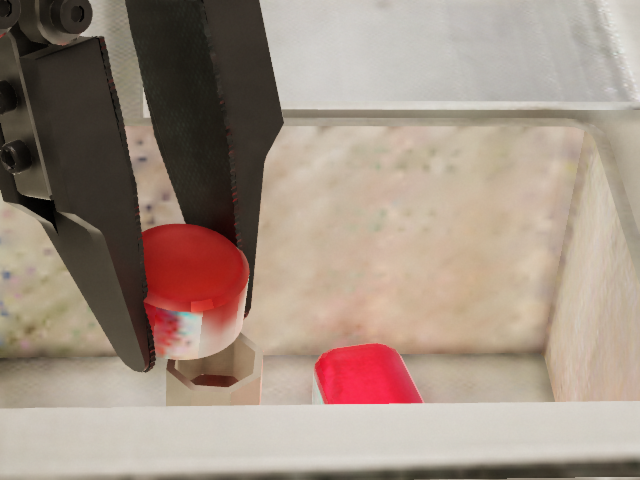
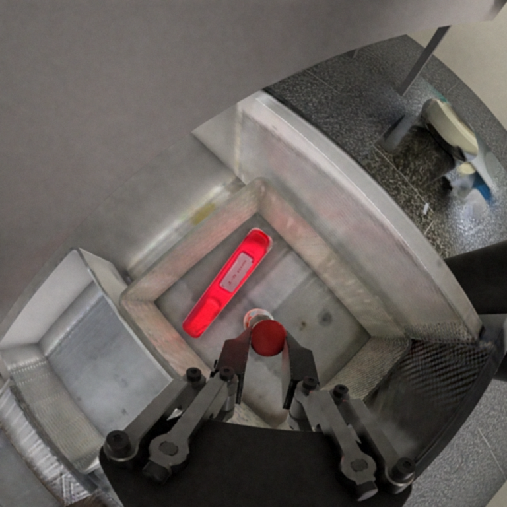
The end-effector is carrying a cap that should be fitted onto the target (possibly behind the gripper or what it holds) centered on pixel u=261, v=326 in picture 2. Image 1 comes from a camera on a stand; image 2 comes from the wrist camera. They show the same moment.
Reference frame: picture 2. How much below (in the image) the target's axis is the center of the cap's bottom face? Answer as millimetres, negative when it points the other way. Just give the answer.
6

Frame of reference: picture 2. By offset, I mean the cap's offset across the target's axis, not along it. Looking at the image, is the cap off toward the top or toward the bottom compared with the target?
It's off toward the bottom of the image.

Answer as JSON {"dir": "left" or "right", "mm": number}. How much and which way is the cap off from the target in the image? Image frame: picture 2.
{"dir": "right", "mm": 3}

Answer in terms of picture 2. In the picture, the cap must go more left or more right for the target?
More left

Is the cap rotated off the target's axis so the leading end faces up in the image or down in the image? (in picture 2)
Down

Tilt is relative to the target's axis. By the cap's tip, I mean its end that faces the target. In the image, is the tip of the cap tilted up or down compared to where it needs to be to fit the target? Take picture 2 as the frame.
down
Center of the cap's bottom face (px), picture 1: (177,317)
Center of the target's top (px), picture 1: (214,359)
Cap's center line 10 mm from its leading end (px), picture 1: (181,274)
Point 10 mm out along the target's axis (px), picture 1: (215,316)
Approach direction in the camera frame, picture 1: [-0.05, 0.78, 0.62]
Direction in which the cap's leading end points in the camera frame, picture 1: [-0.11, 0.76, 0.63]
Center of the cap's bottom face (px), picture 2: (266,337)
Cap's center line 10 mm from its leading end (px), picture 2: (268,338)
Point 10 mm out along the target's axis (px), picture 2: (262,328)
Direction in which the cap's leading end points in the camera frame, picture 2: [-0.02, 0.26, 0.97]
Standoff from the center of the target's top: 8 mm
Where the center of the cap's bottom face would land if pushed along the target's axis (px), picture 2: (265,335)
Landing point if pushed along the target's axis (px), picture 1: (177,353)

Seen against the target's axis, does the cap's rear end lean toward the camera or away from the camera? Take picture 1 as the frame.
Toward
